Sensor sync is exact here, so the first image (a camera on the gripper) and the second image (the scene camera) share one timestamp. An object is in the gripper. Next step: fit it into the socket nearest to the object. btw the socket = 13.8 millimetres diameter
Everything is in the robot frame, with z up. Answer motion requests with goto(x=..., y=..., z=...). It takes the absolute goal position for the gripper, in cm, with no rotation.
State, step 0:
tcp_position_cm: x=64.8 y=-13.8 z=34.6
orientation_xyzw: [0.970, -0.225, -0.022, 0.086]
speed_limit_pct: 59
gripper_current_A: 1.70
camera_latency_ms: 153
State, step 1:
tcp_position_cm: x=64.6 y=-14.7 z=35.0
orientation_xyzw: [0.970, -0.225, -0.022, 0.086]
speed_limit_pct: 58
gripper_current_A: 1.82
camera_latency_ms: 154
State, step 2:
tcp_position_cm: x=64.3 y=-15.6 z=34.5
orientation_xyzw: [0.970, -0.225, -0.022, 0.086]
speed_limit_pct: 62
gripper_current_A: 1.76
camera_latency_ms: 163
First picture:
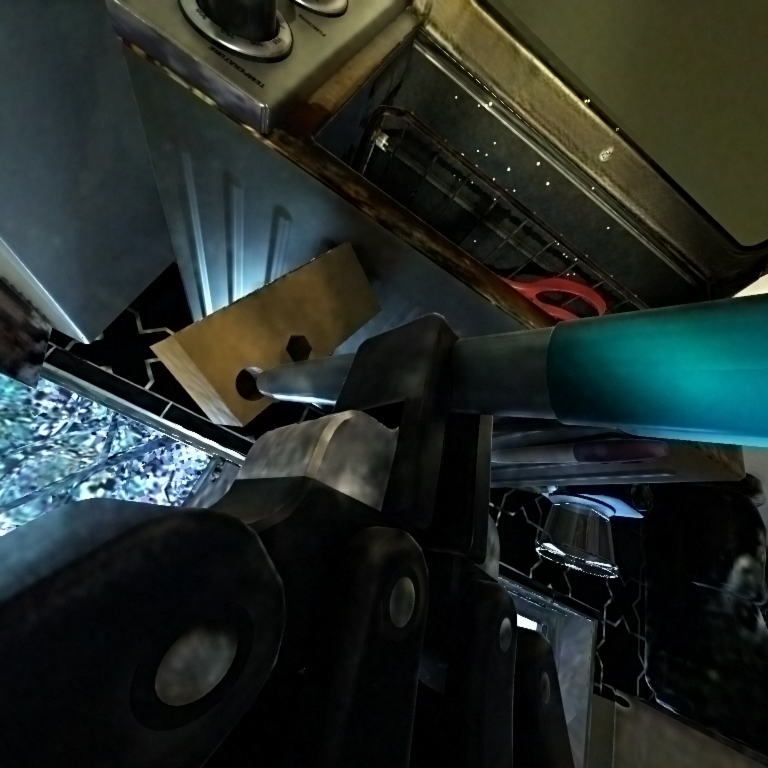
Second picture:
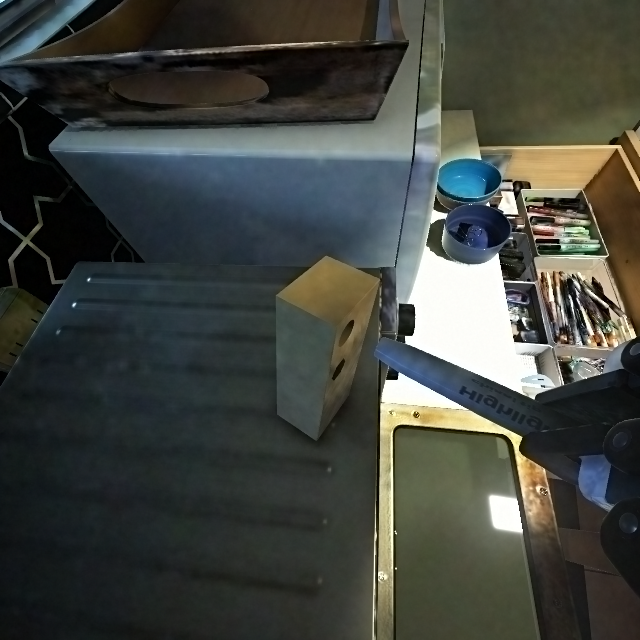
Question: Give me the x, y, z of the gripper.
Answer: x=64.3 y=-15.6 z=34.5

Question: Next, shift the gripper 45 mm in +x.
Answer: goto(x=68.8, y=-15.6, z=34.5)
